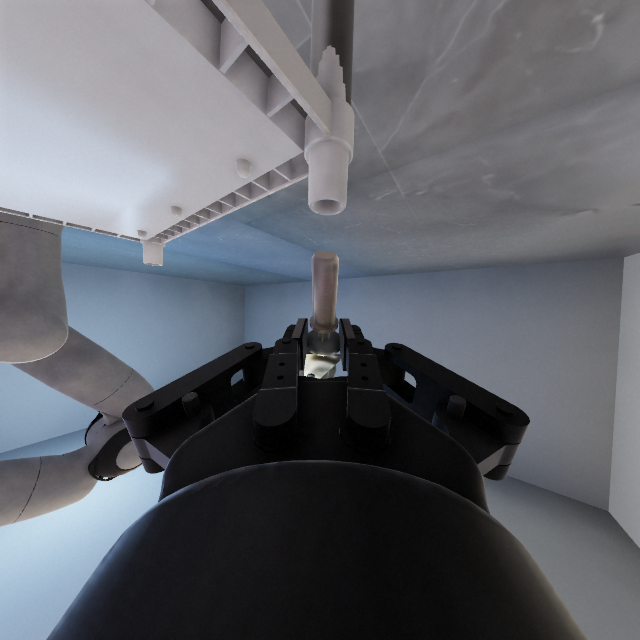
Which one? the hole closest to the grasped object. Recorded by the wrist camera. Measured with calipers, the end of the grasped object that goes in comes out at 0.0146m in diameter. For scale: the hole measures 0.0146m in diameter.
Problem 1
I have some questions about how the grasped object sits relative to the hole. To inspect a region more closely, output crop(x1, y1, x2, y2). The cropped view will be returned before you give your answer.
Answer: crop(240, 160, 430, 350)
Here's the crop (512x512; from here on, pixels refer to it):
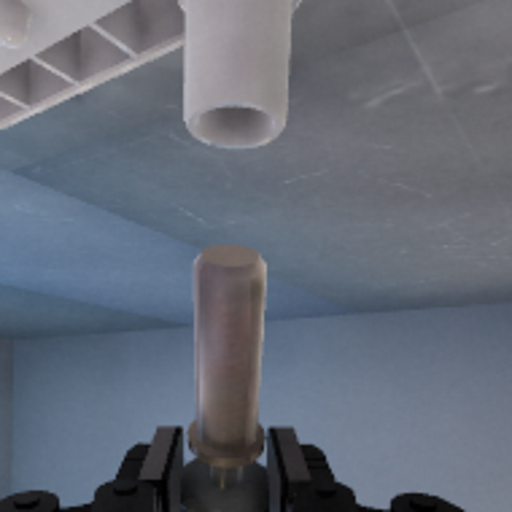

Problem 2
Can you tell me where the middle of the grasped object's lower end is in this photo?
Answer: x=230, y=254

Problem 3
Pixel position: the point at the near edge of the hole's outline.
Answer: x=235, y=106

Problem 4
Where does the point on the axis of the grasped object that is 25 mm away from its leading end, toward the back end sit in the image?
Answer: x=226, y=363

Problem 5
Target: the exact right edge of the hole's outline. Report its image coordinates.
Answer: x=273, y=128

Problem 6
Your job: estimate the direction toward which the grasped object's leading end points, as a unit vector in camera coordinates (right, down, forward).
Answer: [0.02, -0.78, -0.63]

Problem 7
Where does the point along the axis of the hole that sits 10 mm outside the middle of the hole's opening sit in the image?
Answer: x=233, y=178

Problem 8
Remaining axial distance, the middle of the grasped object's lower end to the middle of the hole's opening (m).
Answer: 0.0257 m

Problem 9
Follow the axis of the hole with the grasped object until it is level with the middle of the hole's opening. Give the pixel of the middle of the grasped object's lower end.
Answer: x=234, y=119

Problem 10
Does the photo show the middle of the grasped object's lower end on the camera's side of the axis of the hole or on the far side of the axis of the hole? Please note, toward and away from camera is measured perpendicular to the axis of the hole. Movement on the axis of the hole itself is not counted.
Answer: Camera's side

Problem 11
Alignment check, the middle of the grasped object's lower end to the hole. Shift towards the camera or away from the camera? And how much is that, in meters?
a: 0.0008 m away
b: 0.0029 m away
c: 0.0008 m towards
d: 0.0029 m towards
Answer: b

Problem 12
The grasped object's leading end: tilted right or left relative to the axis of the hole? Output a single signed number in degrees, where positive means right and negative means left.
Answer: 0

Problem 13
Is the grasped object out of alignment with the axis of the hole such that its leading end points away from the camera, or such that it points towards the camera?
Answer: Towards

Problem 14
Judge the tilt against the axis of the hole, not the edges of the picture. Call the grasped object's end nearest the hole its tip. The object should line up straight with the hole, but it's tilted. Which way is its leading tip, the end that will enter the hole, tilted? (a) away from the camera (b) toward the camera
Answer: b
